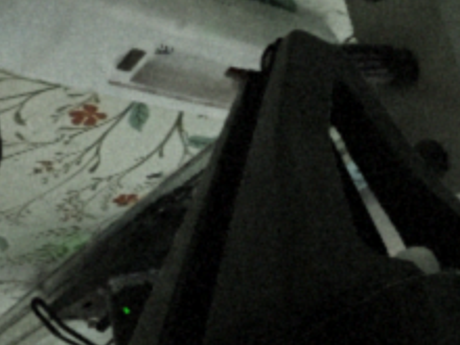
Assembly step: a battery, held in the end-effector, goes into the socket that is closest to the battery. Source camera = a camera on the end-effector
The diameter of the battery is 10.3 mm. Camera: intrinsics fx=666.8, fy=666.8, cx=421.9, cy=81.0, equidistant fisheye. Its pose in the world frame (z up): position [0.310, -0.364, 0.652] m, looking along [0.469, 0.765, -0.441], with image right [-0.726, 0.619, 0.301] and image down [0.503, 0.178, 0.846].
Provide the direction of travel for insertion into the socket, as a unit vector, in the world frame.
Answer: [0.00, 0.97, -0.26]
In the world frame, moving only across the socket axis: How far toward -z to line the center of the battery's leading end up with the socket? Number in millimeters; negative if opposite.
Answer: -3.1
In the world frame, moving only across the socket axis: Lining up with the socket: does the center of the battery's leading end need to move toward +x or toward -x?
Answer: -x
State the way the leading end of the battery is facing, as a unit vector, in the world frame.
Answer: [0.05, 0.96, -0.28]
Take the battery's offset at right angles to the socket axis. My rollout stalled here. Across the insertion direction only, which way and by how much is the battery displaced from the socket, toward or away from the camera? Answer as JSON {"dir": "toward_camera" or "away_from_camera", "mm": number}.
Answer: {"dir": "away_from_camera", "mm": 3.2}
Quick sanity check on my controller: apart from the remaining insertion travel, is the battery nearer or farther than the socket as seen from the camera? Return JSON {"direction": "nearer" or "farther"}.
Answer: {"direction": "farther"}
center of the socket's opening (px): (400, 69)
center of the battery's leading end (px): (384, 62)
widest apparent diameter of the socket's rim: 44 px
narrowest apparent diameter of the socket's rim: 36 px
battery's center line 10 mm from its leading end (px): (363, 63)
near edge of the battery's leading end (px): (401, 61)
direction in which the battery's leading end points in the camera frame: [0.47, -0.04, 0.88]
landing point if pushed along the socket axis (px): (390, 62)
